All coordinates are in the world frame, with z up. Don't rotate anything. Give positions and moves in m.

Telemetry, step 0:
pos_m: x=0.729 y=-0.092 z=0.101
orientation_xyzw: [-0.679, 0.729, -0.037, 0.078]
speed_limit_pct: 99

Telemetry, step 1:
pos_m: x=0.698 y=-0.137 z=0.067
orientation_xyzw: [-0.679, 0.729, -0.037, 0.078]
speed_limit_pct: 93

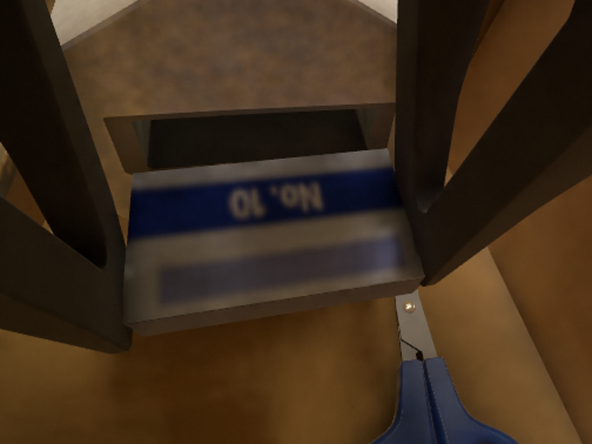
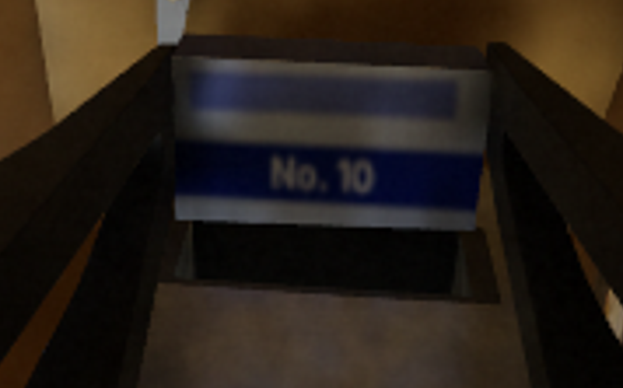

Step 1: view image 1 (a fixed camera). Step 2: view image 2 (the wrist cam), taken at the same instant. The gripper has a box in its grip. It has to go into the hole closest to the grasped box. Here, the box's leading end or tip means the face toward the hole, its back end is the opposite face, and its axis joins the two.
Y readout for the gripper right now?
-0.137 m
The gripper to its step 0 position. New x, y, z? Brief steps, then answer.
Now at x=0.698 y=-0.137 z=0.067
Move by x=0.031 y=0.045 z=0.034
x: 0.698 + 0.031 = 0.729
y: -0.137 + 0.045 = -0.092
z: 0.067 + 0.034 = 0.101
So: x=0.729 y=-0.092 z=0.101
